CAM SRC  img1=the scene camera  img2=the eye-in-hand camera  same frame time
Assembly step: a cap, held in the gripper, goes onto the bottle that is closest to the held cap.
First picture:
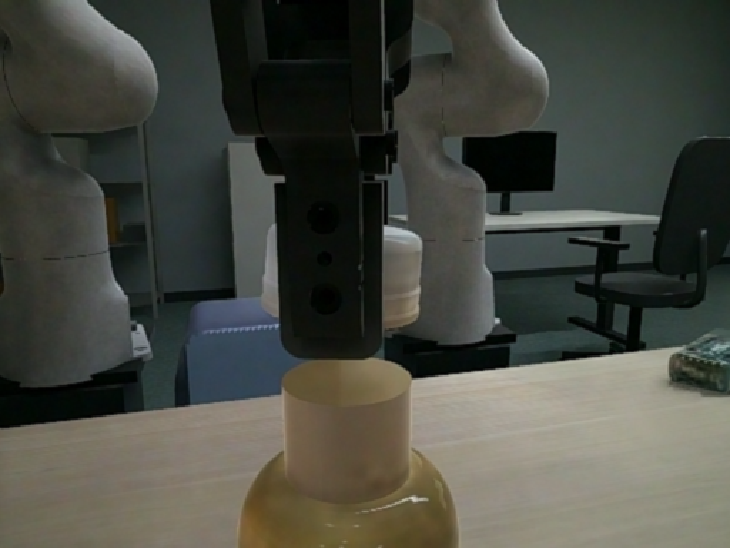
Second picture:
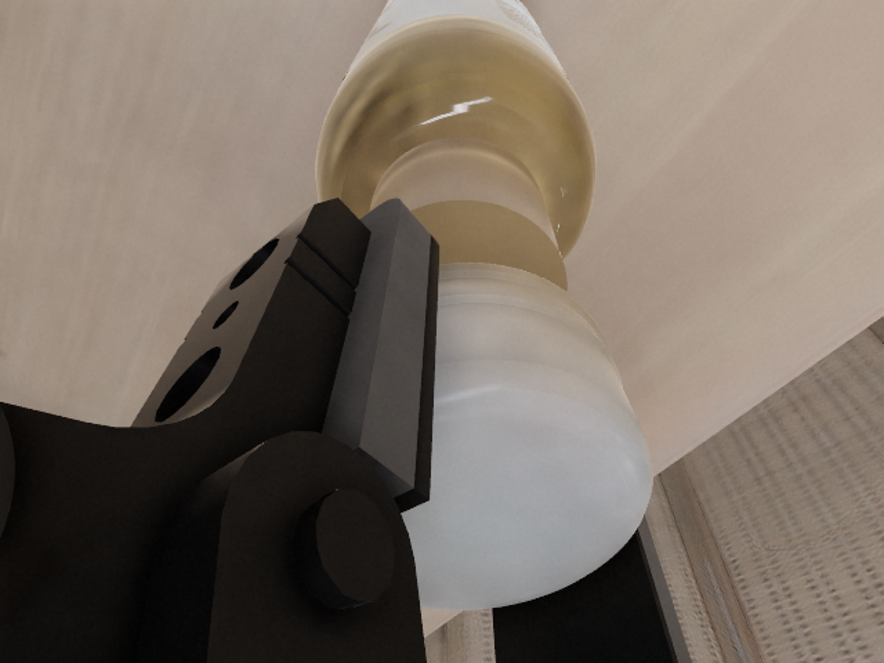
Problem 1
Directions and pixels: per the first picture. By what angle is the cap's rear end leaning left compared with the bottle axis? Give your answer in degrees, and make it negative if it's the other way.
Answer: -5
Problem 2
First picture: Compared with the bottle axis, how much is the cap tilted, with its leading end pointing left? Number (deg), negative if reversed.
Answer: 5
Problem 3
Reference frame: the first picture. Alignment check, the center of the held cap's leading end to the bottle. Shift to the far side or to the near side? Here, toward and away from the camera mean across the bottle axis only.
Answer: far side
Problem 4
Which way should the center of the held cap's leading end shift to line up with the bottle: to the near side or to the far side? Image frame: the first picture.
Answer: far side
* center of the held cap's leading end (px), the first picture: (340, 307)
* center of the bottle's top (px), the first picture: (347, 378)
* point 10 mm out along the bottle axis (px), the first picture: (346, 342)
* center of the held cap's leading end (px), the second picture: (460, 393)
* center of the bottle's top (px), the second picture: (459, 298)
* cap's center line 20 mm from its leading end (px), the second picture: (475, 516)
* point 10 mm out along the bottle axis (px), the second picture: (461, 337)
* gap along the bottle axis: 20.0 mm
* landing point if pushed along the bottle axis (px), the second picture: (457, 307)
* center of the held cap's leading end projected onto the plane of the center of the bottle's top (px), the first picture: (341, 379)
